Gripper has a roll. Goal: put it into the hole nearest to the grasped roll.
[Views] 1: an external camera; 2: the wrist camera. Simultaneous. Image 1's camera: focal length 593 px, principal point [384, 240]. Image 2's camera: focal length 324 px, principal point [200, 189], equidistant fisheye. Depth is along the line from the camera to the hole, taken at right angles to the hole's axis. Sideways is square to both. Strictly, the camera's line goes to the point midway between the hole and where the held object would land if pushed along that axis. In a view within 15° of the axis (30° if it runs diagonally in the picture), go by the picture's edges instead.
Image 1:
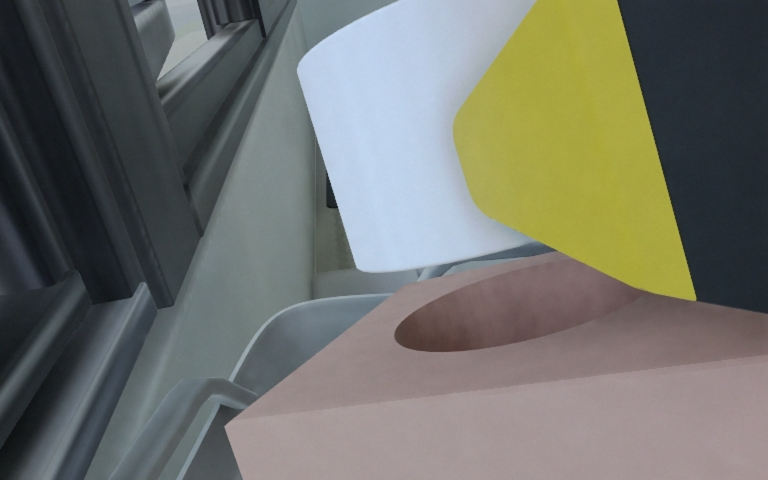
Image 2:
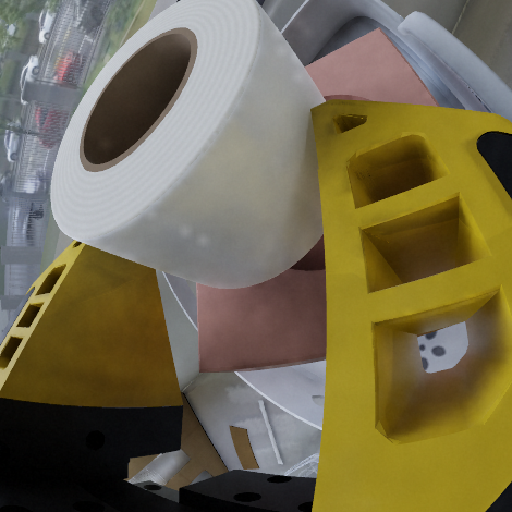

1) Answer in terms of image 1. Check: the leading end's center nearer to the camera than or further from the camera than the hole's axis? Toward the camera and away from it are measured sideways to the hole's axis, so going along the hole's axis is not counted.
Nearer
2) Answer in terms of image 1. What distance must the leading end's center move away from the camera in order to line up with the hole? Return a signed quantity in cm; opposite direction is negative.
1.79
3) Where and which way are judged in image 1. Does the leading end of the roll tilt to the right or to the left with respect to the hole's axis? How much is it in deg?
1° left
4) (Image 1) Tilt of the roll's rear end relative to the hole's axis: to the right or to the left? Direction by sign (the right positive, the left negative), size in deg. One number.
1
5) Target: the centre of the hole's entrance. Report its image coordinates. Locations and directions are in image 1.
[520, 297]
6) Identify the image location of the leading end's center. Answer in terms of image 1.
[502, 224]
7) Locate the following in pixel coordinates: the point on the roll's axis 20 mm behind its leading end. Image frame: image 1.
[477, 132]
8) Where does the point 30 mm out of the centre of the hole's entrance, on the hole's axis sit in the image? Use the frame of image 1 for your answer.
[486, 179]
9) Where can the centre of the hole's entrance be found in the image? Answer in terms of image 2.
[316, 172]
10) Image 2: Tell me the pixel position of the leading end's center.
[241, 178]
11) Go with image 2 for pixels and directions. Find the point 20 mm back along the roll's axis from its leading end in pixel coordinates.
[196, 144]
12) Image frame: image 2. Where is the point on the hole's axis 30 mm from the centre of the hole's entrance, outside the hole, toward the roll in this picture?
[273, 120]
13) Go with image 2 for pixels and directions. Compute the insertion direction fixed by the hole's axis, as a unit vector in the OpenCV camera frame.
[0.64, 0.41, 0.65]
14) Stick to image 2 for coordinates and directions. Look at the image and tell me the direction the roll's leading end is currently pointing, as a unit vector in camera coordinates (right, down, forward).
[0.63, 0.41, 0.66]
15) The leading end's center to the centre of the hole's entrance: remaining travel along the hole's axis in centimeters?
2.08 cm
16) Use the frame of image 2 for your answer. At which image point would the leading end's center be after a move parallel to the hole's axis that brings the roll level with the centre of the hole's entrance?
[274, 205]
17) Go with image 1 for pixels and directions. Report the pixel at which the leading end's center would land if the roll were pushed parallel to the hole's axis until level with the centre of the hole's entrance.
[529, 317]
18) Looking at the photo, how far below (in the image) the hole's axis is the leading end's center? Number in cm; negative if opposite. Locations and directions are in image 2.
1.77
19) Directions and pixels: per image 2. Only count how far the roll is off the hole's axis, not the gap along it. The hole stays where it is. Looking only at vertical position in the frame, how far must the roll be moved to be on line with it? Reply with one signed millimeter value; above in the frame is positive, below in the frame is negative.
+17.7 mm
